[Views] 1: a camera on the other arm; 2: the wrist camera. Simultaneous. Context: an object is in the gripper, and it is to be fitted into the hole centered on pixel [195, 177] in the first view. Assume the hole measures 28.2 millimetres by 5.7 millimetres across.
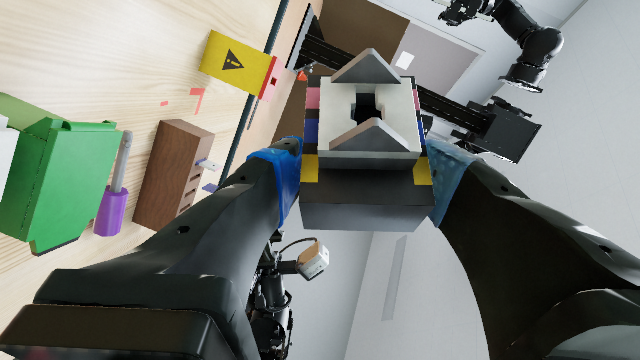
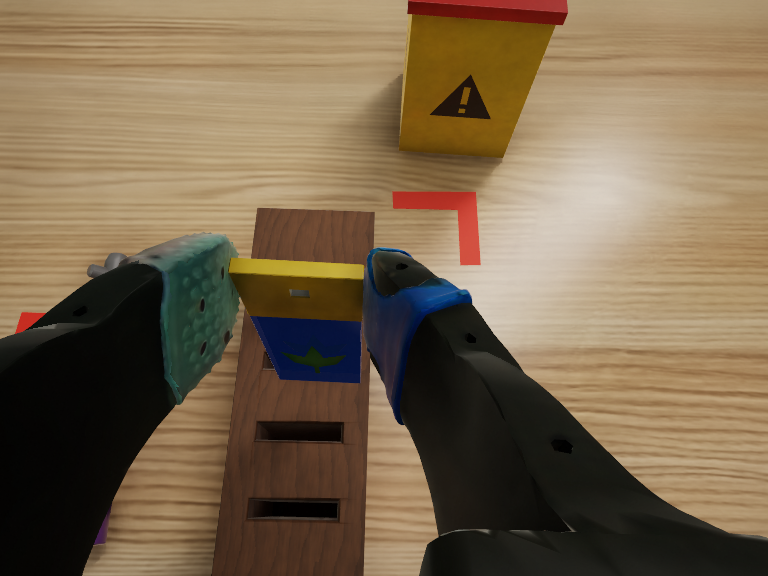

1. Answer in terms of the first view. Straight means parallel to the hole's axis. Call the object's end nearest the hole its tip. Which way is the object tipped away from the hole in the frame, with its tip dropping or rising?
dropping
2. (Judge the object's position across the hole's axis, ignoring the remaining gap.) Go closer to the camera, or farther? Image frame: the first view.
Closer.
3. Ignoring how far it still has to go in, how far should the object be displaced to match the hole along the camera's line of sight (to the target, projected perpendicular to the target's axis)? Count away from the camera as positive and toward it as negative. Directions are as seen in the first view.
-10.1 mm
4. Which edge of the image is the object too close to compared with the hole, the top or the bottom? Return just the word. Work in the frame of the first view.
bottom
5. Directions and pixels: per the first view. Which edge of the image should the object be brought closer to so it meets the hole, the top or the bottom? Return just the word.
top
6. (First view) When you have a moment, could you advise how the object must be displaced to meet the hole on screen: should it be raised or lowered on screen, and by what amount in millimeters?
Raised, 5.0 mm
